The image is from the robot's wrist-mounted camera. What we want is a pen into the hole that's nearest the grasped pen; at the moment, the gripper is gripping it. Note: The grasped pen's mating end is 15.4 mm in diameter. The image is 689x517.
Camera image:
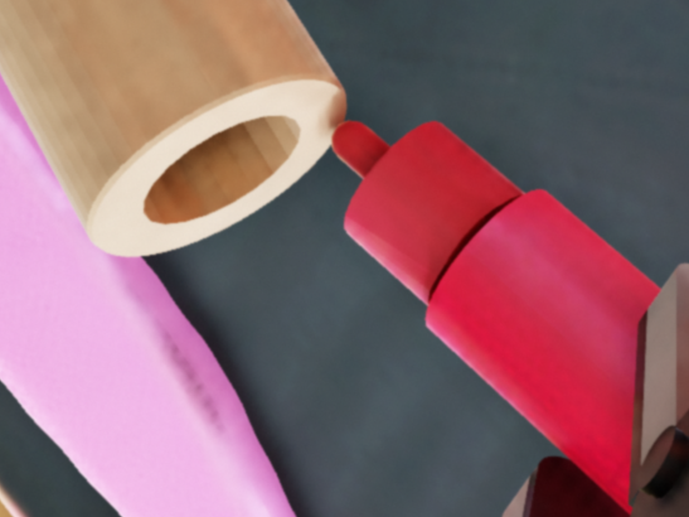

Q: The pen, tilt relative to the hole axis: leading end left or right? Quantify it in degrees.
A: left, 15°
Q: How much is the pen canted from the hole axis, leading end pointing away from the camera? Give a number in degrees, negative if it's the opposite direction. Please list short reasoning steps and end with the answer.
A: If it were straight, the pen would be seen about 68° from end-on
It's seen about 67° from end-on
Its back end leans 68 - 67 = 1° toward the camera, so its leading end points away from the camera
So: 1
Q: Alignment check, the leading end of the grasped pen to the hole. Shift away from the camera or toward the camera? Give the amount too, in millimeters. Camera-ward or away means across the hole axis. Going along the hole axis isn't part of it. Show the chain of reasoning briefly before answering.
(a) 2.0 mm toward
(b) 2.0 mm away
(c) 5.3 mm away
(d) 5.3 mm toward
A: Leading end at (337, 128), hole at (223, 170)
Gap along the axis ≈ 0.6 mm
Pushed straight in, it lands at (334, 124)
Its miss has a component of 19.2 px away from the camera
Scale that way ≈ 3.61 px/mm
Offset = 19.2 / 3.61 = 5.3 mm
So: d
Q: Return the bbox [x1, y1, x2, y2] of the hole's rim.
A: [143, 115, 300, 223]
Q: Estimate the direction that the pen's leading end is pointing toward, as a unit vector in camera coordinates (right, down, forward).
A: [-0.72, -0.57, 0.39]
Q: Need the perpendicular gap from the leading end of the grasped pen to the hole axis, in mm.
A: 13.6 mm
